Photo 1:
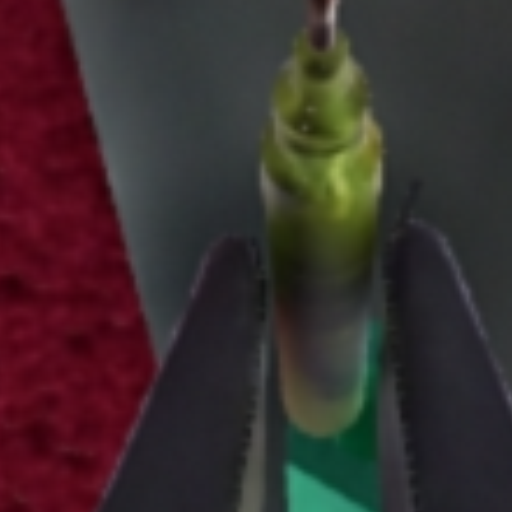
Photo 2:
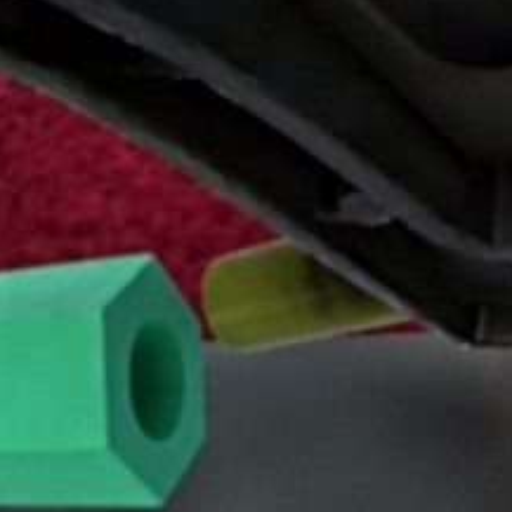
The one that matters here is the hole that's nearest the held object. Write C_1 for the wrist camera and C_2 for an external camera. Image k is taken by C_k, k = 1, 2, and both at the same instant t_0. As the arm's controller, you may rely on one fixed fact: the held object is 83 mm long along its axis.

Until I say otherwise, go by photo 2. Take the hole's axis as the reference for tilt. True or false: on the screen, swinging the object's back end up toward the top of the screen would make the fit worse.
True

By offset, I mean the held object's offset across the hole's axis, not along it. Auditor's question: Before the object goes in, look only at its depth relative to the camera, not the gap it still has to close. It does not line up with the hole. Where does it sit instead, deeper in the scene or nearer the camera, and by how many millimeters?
Deeper in the scene, 1.3 mm

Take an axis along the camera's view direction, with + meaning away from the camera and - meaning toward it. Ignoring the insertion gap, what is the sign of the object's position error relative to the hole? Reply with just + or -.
+

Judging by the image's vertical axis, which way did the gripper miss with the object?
Up

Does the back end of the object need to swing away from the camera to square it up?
Yes

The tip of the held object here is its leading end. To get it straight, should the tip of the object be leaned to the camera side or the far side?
Lean it 12° to the camera side.

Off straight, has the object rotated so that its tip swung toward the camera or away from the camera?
Away from the camera
